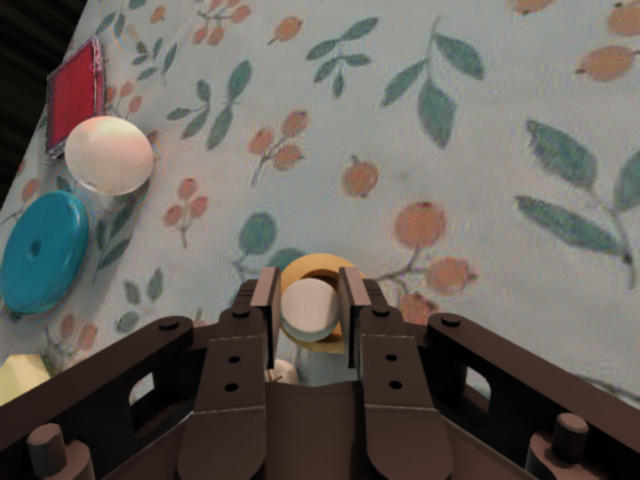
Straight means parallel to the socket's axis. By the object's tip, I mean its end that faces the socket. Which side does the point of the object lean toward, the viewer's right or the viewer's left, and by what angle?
The viewer's right, 8°

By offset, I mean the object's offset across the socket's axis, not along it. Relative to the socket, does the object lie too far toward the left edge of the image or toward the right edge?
It lies too far toward the left edge.

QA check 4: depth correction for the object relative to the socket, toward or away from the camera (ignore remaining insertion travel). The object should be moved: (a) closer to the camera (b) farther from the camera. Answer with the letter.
b

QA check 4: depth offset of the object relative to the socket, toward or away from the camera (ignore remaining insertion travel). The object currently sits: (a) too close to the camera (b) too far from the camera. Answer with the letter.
a
